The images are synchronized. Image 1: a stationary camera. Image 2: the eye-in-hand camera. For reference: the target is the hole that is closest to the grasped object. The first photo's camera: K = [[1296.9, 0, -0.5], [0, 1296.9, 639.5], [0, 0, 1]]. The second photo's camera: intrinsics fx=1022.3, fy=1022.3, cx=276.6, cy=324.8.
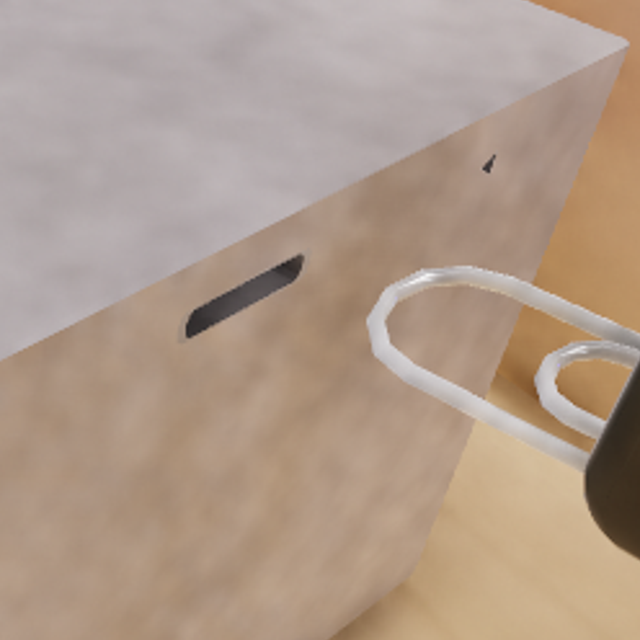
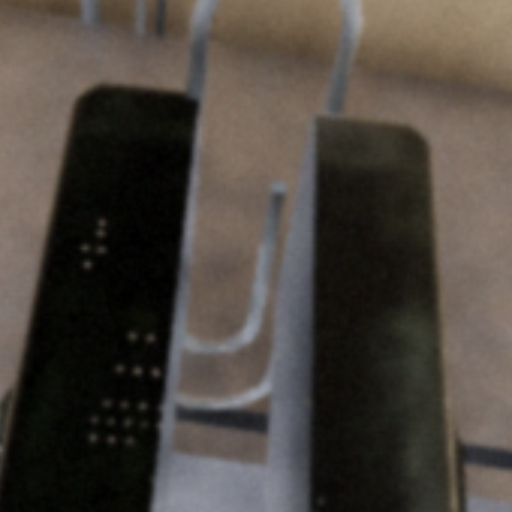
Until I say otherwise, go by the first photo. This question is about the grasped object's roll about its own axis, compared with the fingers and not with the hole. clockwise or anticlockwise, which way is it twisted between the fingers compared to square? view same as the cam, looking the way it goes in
anticlockwise
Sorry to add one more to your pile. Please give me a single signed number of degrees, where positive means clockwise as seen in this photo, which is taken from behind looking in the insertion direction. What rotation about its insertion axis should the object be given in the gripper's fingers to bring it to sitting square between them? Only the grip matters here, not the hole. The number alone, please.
8
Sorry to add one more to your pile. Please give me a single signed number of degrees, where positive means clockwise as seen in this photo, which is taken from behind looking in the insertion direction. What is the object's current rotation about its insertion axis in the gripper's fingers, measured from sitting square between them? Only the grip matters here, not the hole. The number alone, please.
-8
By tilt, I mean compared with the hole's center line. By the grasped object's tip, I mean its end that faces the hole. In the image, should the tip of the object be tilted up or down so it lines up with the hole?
up
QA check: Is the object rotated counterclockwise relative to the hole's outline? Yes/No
Yes
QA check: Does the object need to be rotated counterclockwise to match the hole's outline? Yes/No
No
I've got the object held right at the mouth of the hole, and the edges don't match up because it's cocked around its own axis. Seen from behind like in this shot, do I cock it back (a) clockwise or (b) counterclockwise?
a
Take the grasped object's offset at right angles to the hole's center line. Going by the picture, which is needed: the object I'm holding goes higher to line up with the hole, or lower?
lower
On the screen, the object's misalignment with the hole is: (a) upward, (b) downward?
(a) upward
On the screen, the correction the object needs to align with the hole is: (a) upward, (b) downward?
(b) downward
